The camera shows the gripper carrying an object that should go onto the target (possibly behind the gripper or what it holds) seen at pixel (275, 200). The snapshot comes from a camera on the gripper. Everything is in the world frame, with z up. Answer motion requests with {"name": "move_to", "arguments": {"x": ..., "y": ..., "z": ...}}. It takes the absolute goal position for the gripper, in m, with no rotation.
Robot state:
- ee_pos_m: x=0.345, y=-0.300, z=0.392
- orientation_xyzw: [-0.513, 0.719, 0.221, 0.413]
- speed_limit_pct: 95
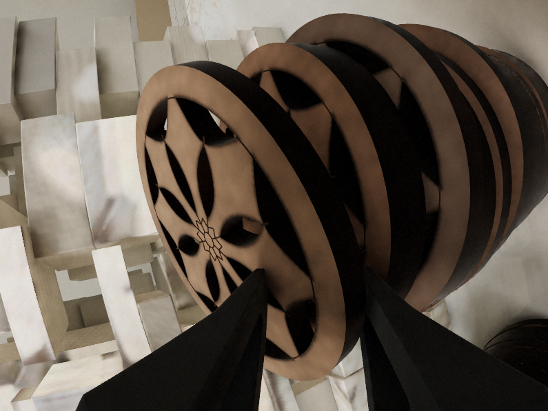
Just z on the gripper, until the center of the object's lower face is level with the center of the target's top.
{"name": "move_to", "arguments": {"x": 0.345, "y": -0.300, "z": 0.367}}
